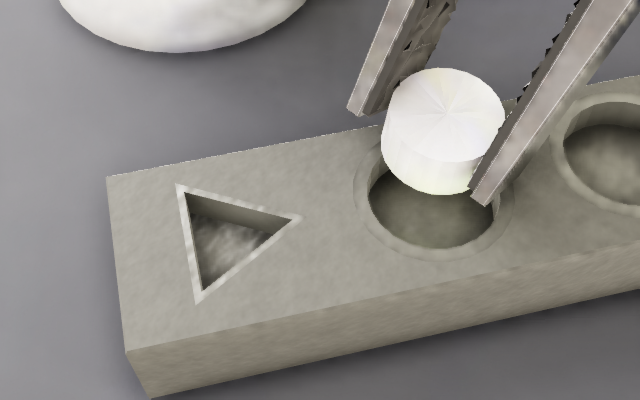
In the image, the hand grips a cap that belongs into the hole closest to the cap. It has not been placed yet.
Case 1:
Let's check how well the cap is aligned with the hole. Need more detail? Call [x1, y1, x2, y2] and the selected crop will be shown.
[330, 30, 620, 320]
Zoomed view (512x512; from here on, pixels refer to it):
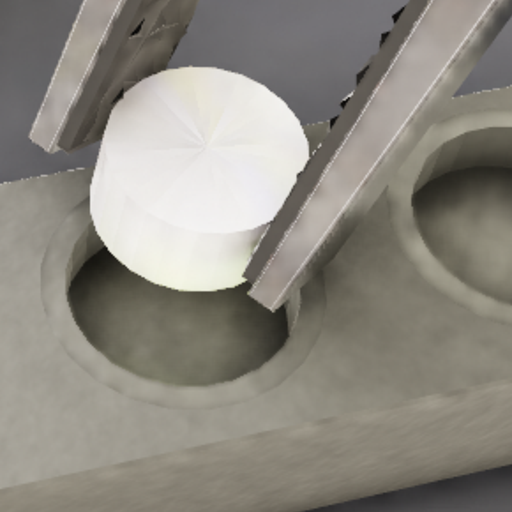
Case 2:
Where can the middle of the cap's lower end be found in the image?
[186, 214]
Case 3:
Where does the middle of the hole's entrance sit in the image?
[182, 284]
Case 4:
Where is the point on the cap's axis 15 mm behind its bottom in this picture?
[205, 153]
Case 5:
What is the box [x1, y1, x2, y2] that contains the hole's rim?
[65, 190, 300, 386]
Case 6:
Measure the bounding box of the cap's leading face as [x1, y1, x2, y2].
[91, 137, 282, 296]
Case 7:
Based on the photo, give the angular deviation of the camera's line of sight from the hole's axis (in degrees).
34 degrees
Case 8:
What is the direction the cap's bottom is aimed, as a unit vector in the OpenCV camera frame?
[-0.05, 0.51, 0.86]
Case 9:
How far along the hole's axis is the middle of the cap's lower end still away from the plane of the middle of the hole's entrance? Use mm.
2.0 mm
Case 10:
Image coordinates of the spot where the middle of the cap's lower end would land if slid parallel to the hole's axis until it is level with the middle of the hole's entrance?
[185, 222]
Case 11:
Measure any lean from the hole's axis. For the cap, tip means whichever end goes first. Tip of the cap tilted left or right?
Left
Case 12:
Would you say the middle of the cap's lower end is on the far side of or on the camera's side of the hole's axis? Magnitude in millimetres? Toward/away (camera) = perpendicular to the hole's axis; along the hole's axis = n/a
far side, 10.9 mm
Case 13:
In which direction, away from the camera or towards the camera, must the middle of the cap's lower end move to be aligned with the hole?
towards
